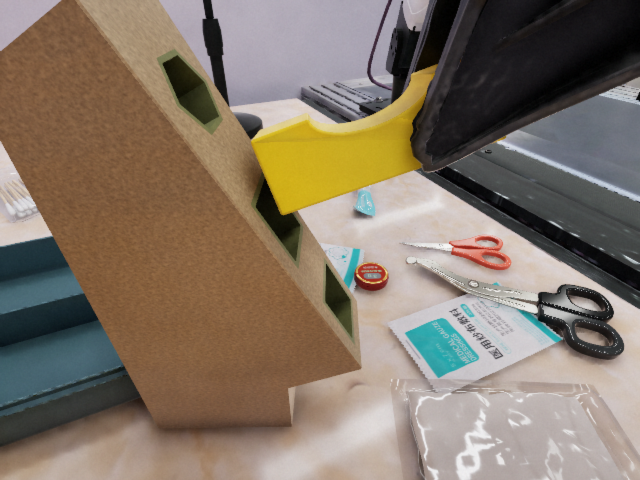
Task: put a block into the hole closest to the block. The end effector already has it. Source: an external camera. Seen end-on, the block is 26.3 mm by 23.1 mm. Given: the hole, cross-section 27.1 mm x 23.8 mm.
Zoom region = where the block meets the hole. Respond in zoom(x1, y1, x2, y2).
zoom(60, 0, 440, 380)
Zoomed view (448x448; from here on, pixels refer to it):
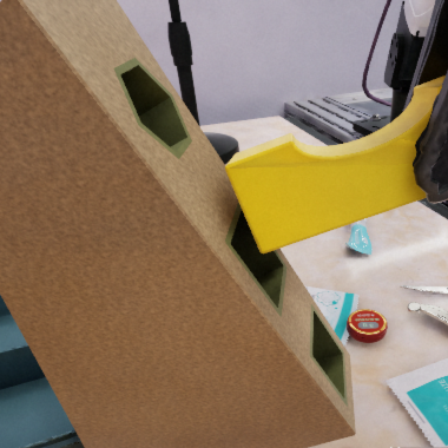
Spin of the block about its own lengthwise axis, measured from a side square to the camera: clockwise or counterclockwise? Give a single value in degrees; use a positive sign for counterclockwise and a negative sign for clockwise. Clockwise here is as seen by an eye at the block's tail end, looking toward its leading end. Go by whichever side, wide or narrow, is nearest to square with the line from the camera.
+11
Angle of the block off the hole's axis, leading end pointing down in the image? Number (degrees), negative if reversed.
-5
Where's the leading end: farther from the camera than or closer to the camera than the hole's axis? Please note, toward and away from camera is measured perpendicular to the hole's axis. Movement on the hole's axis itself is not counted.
closer
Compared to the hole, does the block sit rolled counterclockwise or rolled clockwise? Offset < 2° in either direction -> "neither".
clockwise
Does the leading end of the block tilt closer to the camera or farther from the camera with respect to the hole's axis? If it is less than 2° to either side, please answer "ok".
closer
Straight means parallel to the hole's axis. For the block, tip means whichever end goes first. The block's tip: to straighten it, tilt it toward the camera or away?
Away, by 11°.
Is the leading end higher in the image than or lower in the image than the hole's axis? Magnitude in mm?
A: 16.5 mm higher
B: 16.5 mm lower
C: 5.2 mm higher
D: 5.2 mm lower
A
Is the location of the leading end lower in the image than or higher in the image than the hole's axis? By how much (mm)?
higher, 16.5 mm
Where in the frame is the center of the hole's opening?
[260, 256]
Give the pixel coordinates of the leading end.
[246, 202]
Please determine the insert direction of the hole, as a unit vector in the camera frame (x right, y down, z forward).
[-0.89, 0.35, 0.30]
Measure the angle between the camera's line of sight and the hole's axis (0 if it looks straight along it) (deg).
68°
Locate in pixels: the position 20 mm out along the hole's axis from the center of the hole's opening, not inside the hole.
[315, 231]
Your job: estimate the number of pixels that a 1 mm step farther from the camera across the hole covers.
1.2
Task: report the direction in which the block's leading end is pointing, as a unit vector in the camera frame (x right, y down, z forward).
[-0.94, 0.32, 0.10]
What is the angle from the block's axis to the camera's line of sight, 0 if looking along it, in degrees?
80°
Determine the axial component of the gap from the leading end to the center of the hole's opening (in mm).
5.9 mm
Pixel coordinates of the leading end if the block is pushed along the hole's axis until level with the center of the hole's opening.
[229, 210]
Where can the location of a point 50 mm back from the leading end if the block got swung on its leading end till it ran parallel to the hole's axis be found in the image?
[408, 124]
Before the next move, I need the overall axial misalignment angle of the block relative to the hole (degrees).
12°
